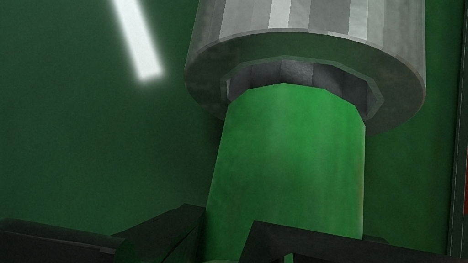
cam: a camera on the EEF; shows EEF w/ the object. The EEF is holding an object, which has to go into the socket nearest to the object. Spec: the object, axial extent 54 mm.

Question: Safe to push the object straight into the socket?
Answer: No. Tilt the object's rear end 9° farther from the camera, pivoting on its leading end. Move the object 0.7 mm right and 12.1 mm closer to the camera. Then guide it straight in.
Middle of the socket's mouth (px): (298, 99)
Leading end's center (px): (293, 124)
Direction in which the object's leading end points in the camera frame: [0.17, -0.85, 0.49]
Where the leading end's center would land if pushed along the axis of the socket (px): (294, 114)
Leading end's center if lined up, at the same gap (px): (297, 109)
